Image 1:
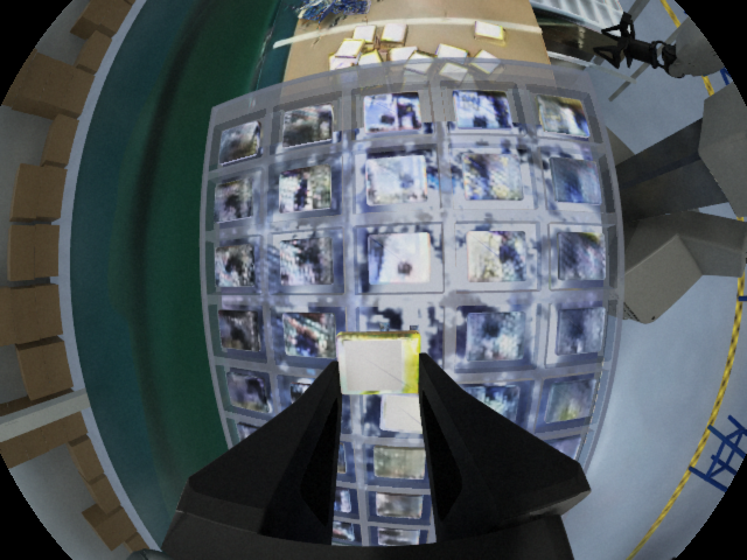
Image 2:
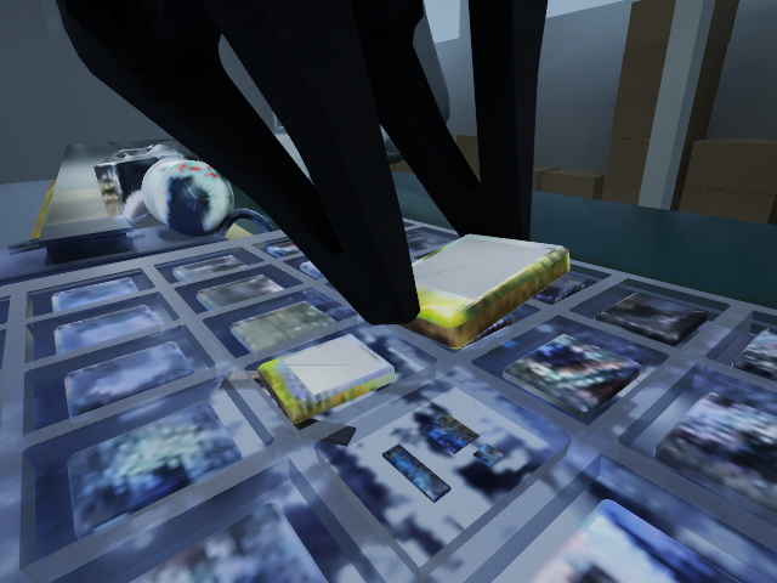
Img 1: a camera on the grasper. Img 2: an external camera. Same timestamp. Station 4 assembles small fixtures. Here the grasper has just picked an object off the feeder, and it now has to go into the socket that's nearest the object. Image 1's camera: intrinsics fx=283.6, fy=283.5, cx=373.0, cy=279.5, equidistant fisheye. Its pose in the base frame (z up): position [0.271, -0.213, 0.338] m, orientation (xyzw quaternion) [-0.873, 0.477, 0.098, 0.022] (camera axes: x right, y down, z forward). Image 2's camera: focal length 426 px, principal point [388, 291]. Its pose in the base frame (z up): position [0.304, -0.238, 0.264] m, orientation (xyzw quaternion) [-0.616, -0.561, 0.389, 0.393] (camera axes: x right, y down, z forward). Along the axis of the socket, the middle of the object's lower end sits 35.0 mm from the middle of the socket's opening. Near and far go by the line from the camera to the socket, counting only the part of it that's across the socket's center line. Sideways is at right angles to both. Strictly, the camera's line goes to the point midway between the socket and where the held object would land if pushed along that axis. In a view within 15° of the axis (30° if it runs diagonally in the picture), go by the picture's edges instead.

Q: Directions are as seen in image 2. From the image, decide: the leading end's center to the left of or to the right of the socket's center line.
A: Right
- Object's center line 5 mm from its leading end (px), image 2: [462, 269]

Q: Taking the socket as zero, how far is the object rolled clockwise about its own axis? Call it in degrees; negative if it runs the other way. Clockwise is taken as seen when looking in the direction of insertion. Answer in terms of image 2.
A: 0.6
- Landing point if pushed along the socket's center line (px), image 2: [461, 433]
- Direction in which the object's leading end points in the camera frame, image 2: [0.23, 0.88, 0.41]
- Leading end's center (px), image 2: [466, 292]
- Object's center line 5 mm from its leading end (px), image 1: [379, 366]
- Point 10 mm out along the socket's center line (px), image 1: [397, 346]
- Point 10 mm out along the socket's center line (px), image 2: [442, 404]

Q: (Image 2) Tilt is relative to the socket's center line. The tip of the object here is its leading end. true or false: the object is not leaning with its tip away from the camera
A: false

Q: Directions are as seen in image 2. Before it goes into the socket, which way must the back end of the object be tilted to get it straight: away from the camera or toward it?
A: The back end must be tilted 3.5° away from the camera.

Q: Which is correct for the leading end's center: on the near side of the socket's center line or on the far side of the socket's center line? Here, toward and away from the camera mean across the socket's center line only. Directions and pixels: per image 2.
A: Far side

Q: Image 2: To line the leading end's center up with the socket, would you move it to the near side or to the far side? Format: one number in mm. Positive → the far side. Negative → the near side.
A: -2.8
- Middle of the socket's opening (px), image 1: [400, 341]
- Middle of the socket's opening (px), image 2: [442, 441]
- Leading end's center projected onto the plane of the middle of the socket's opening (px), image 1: [390, 339]
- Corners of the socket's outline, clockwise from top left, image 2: [310, 445], [455, 368], [575, 437], [419, 568]

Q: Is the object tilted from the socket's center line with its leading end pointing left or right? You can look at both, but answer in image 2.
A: Right

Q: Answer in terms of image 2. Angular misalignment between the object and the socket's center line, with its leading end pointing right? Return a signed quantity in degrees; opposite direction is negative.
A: 10.7
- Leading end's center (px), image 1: [379, 361]
